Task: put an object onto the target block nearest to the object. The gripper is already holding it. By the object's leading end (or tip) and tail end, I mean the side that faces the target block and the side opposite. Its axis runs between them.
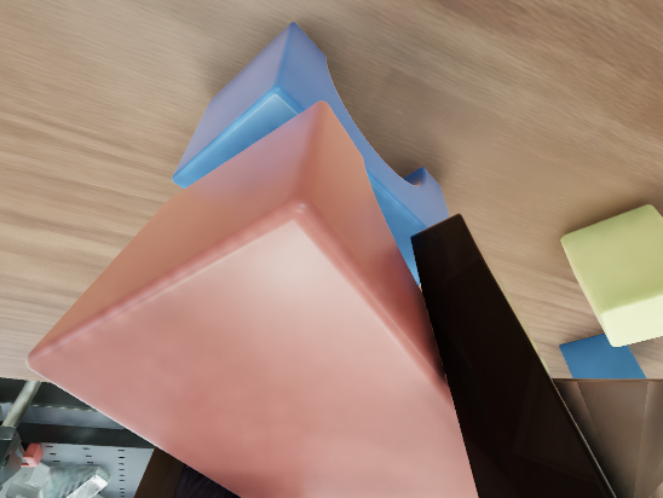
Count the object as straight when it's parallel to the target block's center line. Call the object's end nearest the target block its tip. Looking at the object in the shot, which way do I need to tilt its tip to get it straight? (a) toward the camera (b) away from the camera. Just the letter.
a
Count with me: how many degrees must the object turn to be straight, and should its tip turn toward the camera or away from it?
16 degrees, toward the camera.
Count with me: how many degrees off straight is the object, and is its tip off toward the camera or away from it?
16 degrees, away from the camera.
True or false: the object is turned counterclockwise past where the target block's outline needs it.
False
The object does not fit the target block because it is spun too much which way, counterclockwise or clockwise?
clockwise
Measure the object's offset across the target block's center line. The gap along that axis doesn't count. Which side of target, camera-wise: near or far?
Near.
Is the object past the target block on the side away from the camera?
No
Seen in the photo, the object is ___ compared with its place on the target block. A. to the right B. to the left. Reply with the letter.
A
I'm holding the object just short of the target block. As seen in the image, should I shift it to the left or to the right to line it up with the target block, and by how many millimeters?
To the left, 3 mm
